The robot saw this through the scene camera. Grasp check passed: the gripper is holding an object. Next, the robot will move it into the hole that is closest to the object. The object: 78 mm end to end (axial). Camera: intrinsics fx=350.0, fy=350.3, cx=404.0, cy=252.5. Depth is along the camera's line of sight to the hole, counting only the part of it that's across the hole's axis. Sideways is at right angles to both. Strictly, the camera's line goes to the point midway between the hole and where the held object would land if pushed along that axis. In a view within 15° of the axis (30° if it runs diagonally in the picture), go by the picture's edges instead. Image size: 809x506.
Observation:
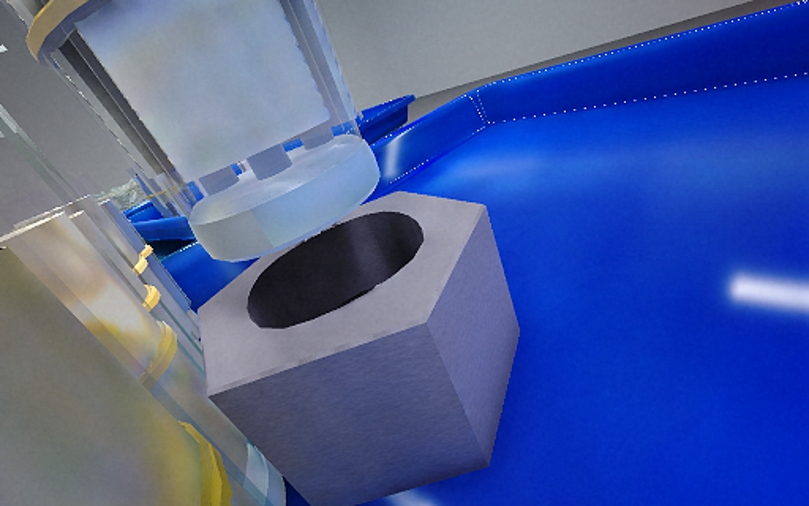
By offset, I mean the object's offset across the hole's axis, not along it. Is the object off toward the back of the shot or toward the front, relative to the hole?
Toward the front
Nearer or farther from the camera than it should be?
nearer
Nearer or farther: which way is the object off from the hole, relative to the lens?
Nearer
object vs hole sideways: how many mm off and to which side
2 mm, left
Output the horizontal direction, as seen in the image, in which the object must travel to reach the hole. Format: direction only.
right
